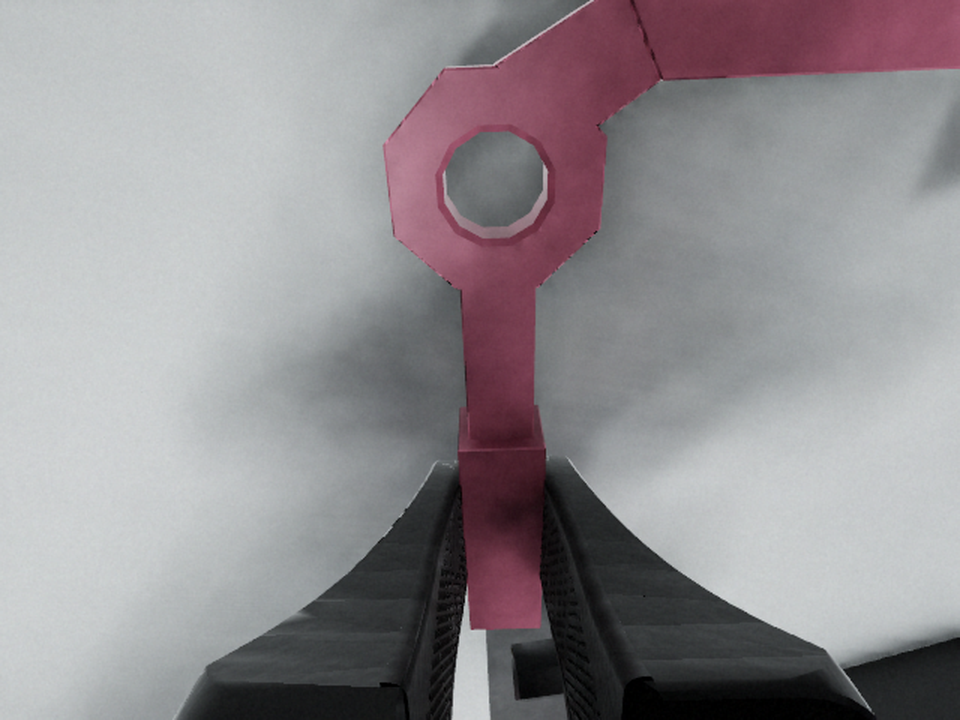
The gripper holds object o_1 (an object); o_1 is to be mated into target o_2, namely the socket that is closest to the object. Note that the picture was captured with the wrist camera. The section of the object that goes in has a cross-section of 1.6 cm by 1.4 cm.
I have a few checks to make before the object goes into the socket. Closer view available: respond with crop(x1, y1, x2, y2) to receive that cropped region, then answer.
crop(270, 290, 700, 720)
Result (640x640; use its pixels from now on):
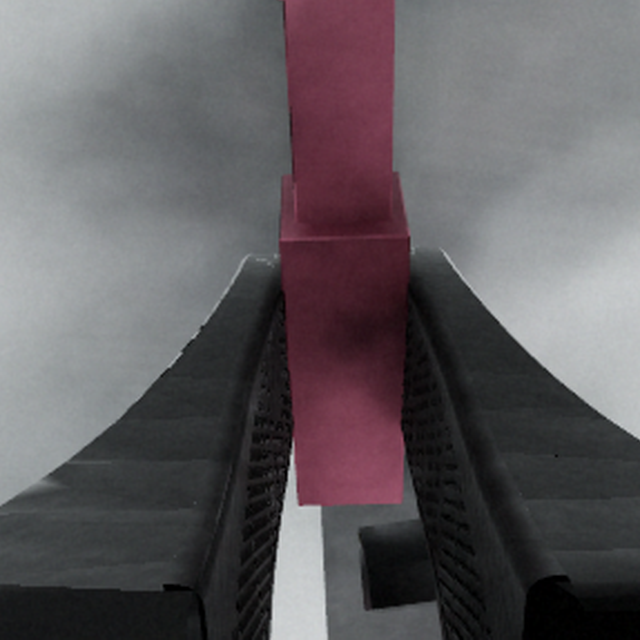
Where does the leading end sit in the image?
[348, 465]
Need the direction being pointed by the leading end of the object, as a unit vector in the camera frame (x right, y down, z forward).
[0.04, 0.87, 0.50]
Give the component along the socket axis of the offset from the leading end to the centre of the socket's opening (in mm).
27 mm
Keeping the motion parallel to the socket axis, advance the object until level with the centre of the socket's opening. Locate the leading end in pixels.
[373, 562]
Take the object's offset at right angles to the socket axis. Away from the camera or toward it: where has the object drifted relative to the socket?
Away from it
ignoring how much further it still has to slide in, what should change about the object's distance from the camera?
make it closer
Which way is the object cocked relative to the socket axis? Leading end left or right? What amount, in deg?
Left, 8 degrees
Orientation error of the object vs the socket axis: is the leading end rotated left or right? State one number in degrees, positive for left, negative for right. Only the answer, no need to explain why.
+8
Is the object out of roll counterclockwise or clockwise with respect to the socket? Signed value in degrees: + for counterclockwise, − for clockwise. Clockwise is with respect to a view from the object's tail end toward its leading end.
-2
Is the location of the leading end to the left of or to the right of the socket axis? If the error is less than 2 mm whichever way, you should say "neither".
Left
